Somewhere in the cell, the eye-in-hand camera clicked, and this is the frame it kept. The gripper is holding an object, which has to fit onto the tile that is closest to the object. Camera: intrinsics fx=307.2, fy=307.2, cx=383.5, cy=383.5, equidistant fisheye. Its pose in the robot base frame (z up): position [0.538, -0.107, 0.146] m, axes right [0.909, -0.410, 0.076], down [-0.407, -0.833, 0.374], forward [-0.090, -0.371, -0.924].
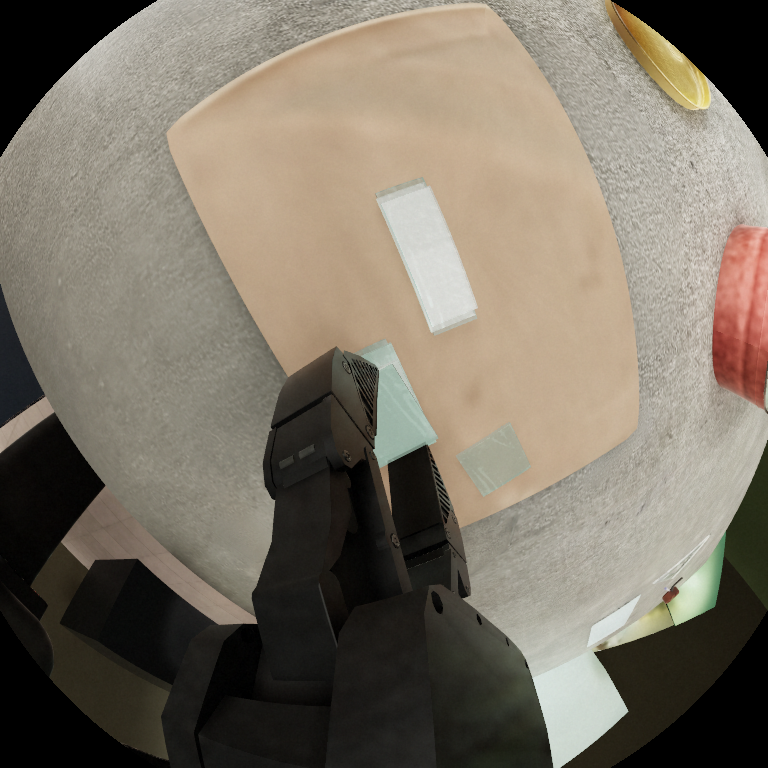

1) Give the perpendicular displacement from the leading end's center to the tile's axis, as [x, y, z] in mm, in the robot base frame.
[-0.4, 0.4, 0.0]
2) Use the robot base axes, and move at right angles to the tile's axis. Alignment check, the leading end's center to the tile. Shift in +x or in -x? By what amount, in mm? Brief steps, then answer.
Move right ≈ -0.5 mm, along [0.96, -0.29, 0.00]
Move away from the camera ≈ -0.3 mm, along [-0.29, -0.96, 0.00]
x: -0.5 × 0.96 + -0.3 × -0.29 = -0.4 mm
Answer: 0.4 mm -x
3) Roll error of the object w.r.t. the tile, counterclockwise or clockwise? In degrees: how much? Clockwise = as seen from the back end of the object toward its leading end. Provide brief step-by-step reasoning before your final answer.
Across its leading end, its midline runs from (351, 437) to (416, 401)
Matched to the tile, that would run from (348, 433) to (418, 405)
So it's rolled about 7° counterclockwise
Answer: 7 degrees counterclockwise
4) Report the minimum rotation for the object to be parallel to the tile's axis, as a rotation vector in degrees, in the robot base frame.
[1, 3, 0]
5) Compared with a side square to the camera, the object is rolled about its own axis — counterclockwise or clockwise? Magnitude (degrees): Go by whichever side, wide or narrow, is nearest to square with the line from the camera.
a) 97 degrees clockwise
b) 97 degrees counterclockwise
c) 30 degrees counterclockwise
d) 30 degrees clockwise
c
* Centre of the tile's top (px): (381, 416)
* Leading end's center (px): (382, 420)
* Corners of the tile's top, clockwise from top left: (325, 393), (398, 359), (432, 436), (367, 463)
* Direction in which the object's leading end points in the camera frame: [-0.02, -0.38, 0.93]
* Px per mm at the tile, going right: 1.7
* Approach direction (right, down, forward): [-0.08, -0.37, 0.92]
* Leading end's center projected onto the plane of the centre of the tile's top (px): (382, 416)
